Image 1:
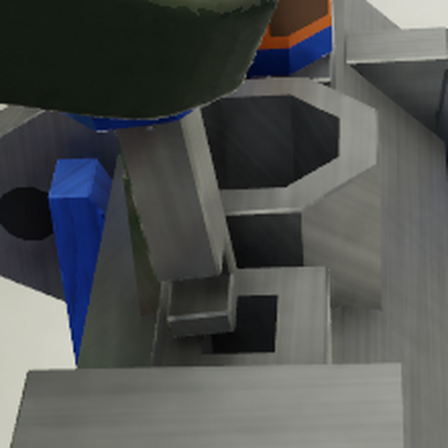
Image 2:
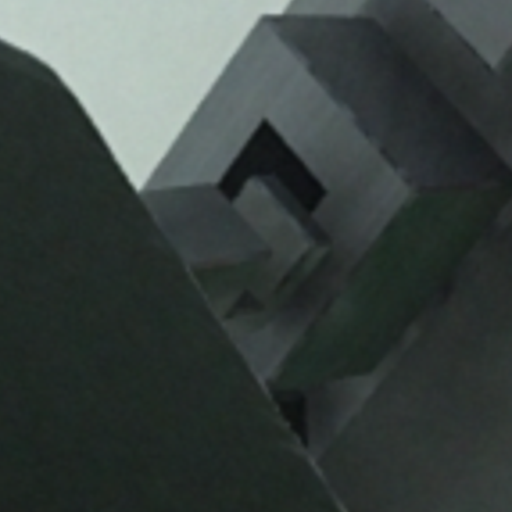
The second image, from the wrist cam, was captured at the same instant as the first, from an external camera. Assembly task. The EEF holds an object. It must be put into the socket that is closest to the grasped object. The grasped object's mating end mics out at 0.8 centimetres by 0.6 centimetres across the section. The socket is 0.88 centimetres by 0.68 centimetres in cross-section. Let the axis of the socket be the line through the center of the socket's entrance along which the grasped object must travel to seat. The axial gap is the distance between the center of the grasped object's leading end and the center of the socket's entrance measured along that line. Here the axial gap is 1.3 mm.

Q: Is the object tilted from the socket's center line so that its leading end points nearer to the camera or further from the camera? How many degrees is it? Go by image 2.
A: 7° further
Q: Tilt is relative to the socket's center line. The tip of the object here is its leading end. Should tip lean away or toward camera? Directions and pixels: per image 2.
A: toward
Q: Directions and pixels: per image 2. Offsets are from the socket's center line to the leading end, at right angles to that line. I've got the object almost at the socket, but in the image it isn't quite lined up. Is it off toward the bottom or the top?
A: bottom
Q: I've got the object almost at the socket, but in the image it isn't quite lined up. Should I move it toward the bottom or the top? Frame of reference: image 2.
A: top
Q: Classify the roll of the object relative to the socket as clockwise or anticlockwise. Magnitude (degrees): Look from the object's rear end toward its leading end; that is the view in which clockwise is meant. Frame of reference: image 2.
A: 0°
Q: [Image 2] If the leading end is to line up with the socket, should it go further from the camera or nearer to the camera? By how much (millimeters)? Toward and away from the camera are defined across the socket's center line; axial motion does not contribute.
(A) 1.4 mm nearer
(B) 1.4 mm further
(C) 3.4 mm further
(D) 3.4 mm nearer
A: B
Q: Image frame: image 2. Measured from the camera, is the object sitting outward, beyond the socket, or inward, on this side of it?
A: Inward
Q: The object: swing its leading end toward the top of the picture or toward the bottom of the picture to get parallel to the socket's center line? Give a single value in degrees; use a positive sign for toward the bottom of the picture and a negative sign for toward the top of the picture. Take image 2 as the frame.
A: 2
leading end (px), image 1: (205, 307)
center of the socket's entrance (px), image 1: (240, 324)
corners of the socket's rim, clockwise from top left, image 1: (206, 296), (278, 294), (275, 353), (200, 354)
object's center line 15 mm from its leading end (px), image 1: (173, 180)
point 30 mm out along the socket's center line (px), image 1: (216, 36)
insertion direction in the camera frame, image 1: [0.14, 0.77, 0.62]
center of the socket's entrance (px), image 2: (259, 203)
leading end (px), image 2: (267, 252)
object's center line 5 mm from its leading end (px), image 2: (223, 260)
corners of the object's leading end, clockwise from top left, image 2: (273, 171), (337, 241), (262, 333), (201, 262)
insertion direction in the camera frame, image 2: [0.68, 0.02, 0.74]
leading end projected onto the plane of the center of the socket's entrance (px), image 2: (281, 250)
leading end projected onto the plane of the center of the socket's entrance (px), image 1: (206, 318)
